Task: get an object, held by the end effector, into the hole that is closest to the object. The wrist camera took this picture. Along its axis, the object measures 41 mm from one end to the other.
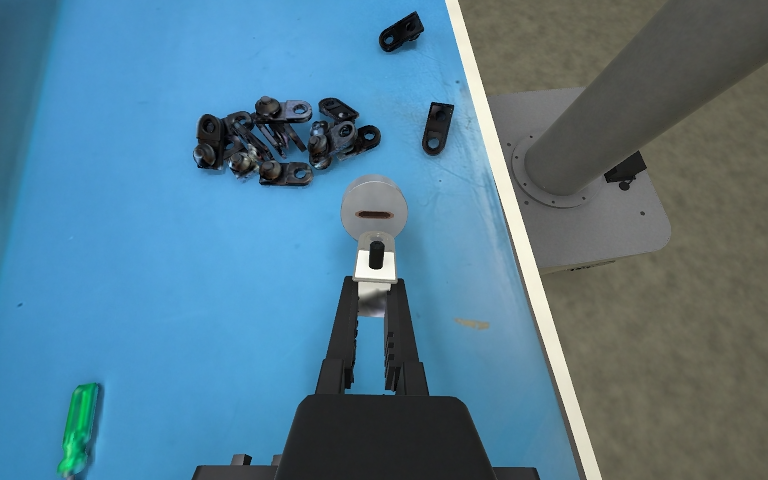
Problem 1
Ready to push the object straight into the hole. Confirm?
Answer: No. Swing the object's back end 5° to the right, pivoting on its leading end. Then guide it straight in.
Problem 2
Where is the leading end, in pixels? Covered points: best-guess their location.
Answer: (377,231)
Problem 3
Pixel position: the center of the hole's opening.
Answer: (374,214)
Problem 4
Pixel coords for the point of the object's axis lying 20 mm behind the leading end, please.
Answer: (376,252)
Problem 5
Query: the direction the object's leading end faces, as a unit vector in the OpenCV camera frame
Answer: [0.00, -0.49, 0.87]
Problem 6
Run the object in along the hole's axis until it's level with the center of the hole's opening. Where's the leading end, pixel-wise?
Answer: (374,214)
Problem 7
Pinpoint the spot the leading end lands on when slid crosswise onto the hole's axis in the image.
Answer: (377,232)
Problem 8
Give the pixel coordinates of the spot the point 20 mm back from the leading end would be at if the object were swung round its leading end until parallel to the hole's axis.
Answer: (380,251)
